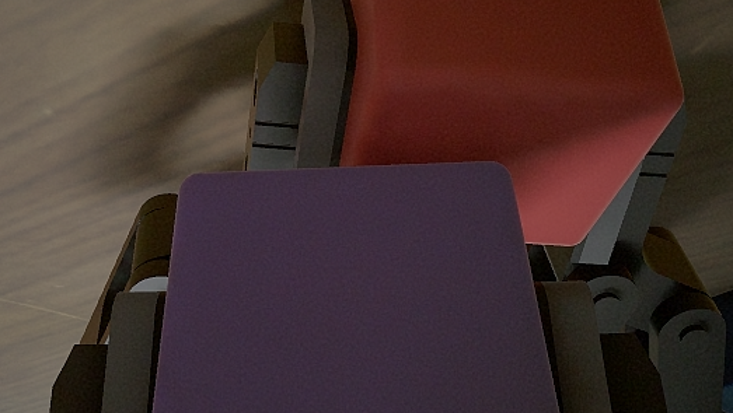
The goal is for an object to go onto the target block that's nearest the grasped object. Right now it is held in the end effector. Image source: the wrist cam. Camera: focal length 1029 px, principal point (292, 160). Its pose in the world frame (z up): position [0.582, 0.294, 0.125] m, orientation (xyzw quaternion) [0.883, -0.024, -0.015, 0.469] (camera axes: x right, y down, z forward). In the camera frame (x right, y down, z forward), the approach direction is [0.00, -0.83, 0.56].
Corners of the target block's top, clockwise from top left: (384, 79), (689, 102), (582, 251), (336, 236)
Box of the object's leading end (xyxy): [179, 152, 508, 353]
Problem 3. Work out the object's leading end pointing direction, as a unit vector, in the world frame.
[-0.01, -0.19, -0.98]
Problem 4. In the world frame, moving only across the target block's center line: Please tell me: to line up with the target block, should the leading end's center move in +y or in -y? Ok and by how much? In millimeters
0 mm
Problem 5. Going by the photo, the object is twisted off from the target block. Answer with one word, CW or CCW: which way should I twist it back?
CW
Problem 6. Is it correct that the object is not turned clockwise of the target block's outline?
Yes
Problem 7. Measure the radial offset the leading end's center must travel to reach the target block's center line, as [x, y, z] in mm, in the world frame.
[21.7, 0.3, 0.0]
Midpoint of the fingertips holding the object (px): (351, 352)
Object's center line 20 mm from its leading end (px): (352, 388)
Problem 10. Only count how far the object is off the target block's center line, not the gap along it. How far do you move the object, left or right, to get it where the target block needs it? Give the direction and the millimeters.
22 mm right
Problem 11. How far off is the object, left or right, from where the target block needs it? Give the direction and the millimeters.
22 mm left
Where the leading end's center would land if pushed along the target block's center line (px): (344, 181)
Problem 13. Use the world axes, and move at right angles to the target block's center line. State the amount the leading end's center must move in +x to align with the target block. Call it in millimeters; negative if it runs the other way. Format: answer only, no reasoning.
22
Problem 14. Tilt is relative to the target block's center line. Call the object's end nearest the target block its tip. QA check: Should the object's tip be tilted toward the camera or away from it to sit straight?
The tip should be tilted 11° toward the camera.
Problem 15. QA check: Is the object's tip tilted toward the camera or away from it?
The tip is tilted 11° away from the camera.
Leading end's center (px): (347, 264)
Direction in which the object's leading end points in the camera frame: [0.01, -0.70, 0.71]
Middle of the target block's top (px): (495, 176)
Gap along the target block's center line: 14 mm
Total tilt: 11°
